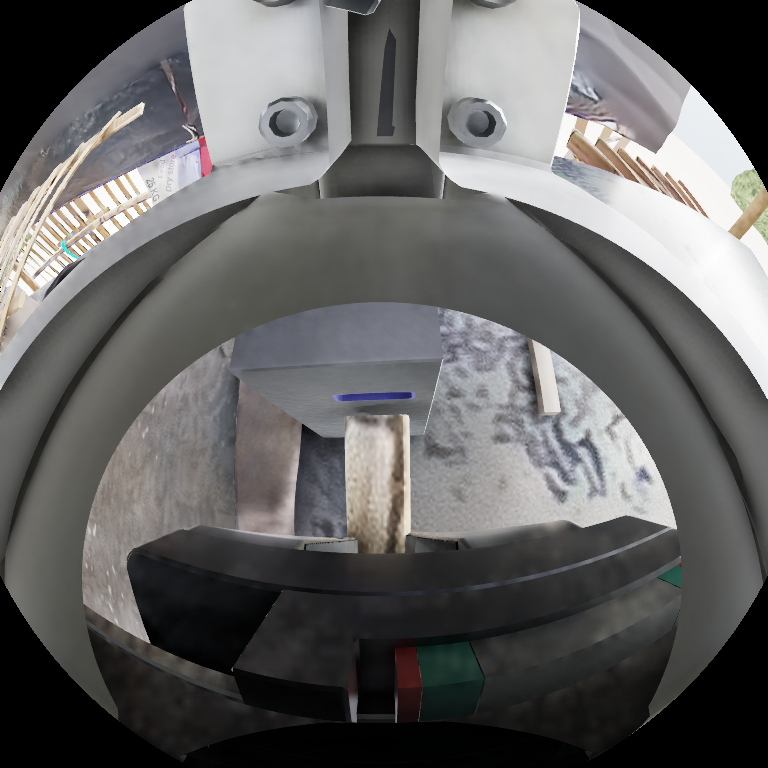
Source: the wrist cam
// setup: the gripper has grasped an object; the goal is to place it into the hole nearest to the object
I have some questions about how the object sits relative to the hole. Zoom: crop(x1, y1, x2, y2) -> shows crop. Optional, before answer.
crop(220, 360, 480, 620)
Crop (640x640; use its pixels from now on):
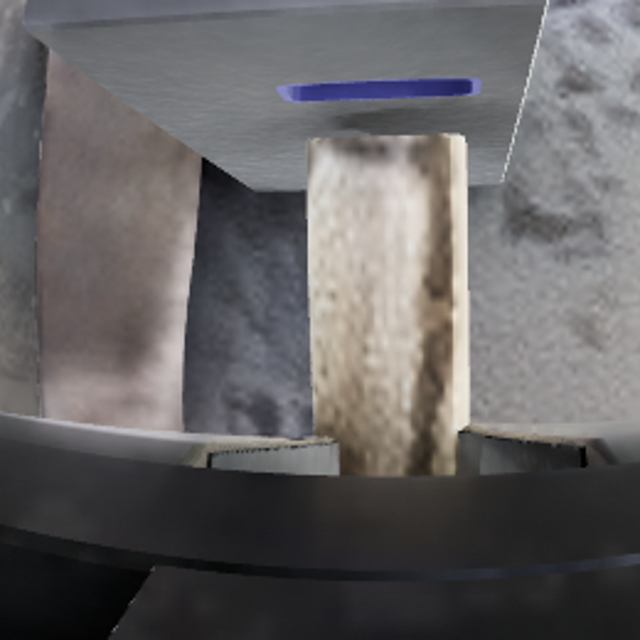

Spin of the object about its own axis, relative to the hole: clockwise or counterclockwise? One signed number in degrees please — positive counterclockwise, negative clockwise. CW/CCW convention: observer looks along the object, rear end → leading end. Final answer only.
22

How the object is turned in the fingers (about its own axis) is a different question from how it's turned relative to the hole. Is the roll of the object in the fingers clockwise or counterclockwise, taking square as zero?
counterclockwise

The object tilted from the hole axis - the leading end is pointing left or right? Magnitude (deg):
0°

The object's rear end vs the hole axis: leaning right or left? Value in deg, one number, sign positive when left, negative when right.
0

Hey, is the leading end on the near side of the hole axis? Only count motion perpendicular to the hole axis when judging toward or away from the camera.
no

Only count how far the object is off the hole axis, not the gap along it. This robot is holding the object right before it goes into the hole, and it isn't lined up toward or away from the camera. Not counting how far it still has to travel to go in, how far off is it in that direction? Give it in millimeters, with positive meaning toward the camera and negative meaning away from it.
-8.4 mm

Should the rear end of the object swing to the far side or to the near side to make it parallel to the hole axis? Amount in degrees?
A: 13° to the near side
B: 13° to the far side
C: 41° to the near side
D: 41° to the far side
A

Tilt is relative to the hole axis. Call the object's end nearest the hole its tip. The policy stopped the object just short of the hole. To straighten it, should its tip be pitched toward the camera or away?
Its tip should be pitched away from the camera.

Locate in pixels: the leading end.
[382, 136]

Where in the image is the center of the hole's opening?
[378, 90]

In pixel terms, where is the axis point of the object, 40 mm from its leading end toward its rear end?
[387, 426]

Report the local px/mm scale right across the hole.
8.1

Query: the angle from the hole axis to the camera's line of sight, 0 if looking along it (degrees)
72°

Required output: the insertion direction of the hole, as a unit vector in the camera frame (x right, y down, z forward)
[-0.02, -0.94, 0.35]

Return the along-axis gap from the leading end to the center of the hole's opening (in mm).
3.8 mm

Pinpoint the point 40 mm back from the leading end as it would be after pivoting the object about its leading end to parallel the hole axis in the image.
[385, 443]

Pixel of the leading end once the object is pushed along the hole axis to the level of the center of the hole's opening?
[381, 109]

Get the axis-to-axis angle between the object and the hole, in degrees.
13°
